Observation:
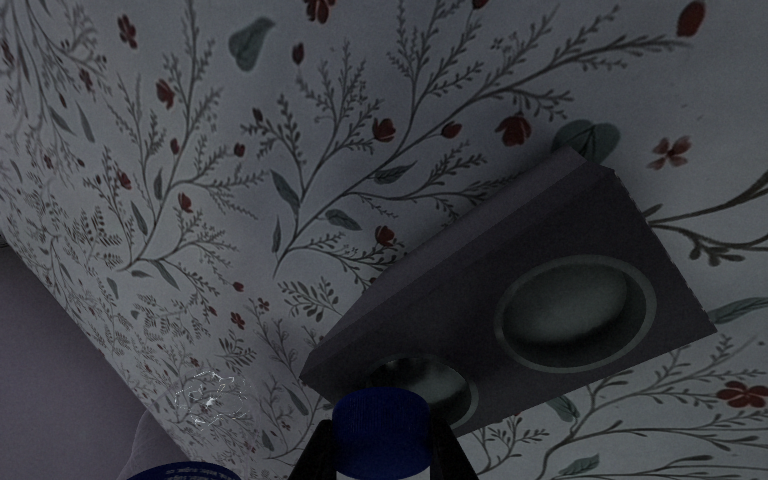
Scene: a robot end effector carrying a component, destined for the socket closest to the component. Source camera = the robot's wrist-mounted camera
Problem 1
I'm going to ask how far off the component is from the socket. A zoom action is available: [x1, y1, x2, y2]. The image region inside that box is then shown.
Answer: [230, 180, 530, 480]
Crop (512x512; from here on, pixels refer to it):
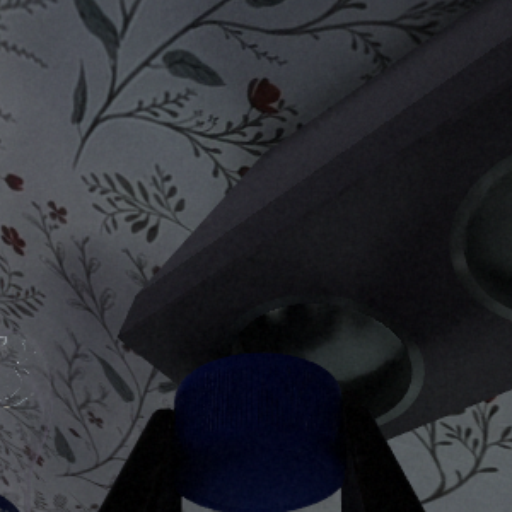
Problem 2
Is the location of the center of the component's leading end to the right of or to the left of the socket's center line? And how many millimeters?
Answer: 11 mm left
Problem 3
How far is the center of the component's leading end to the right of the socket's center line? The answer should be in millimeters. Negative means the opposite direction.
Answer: -11
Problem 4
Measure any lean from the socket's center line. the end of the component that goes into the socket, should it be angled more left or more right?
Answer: right
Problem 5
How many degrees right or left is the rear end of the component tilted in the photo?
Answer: 8° right.
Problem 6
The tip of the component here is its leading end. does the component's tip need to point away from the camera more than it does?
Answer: yes
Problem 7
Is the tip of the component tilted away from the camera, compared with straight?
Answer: No
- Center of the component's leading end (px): [258, 400]
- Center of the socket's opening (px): [319, 369]
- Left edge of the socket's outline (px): [231, 359]
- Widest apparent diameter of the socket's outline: 181 px
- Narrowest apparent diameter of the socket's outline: 122 px
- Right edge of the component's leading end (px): [341, 398]
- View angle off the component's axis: 63 deg
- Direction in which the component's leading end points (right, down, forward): [-0.03, -0.53, 0.85]
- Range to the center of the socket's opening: 10.9 cm
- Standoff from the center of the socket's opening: 7 mm
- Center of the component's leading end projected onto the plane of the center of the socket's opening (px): [262, 365]
